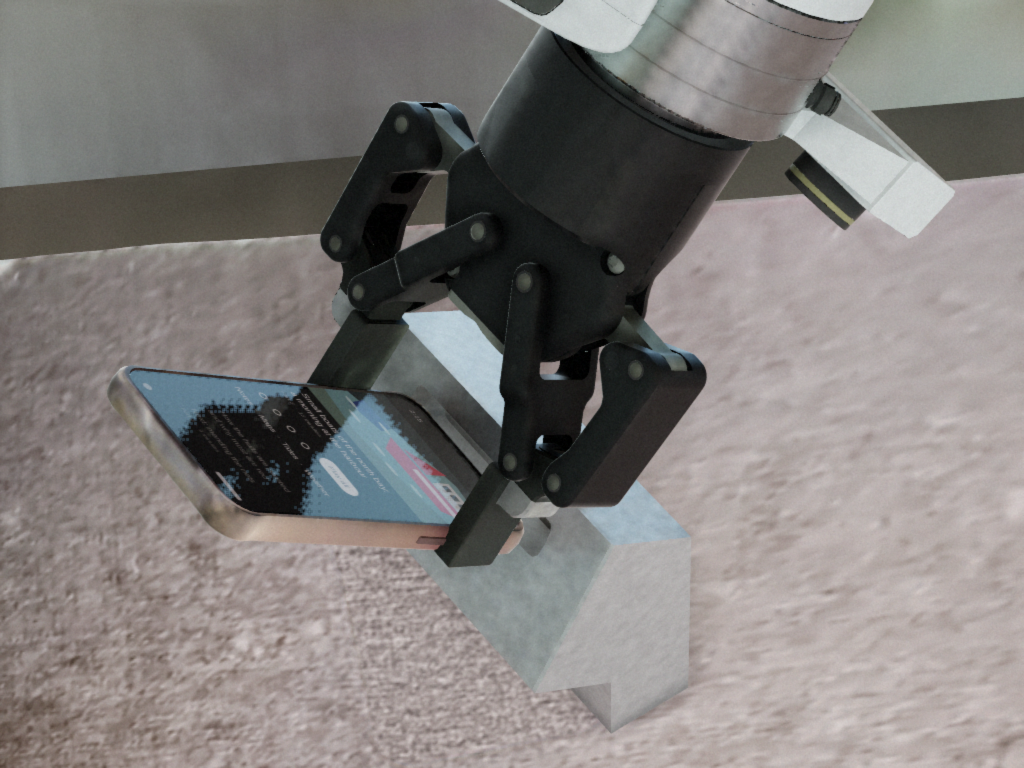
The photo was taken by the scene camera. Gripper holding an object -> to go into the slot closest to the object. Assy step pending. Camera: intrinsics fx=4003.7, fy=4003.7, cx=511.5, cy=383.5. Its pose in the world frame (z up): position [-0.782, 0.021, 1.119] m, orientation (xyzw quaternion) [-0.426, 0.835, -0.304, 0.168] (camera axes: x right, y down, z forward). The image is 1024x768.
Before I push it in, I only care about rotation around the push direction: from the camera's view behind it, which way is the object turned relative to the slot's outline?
Clockwise

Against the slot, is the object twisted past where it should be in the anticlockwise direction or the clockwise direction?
clockwise

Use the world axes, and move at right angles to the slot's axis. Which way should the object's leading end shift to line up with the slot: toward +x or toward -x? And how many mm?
+x, 0.3 mm

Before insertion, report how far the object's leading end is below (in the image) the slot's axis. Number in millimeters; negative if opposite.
0.7

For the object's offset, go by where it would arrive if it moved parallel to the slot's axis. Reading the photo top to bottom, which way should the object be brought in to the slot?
Toward the top

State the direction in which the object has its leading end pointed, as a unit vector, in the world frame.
[0.03, -0.76, -0.65]

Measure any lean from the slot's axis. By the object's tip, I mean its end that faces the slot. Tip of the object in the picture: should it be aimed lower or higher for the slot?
higher

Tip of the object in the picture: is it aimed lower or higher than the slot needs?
lower

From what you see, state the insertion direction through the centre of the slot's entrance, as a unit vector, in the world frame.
[0.00, -0.85, -0.52]

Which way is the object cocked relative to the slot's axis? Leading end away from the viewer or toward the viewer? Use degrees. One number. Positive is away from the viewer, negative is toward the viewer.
7.3

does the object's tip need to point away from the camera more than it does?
no

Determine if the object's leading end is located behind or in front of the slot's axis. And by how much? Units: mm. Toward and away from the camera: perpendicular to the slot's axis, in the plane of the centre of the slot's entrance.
behind, 0.3 mm

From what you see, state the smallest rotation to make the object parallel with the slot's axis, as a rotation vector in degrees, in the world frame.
[-9, 1, -1]
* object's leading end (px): [467, 473]
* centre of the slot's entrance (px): [476, 470]
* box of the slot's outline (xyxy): [401, 381, 554, 562]
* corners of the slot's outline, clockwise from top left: [418, 381], [554, 526], [535, 562], [401, 416]
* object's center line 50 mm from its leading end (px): [370, 465]
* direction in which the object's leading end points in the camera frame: [0.62, 0.06, 0.78]
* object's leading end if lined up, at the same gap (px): [467, 471]
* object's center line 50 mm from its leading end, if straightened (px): [357, 482]
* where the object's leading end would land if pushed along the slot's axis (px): [476, 472]
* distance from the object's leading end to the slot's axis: 0.7 mm
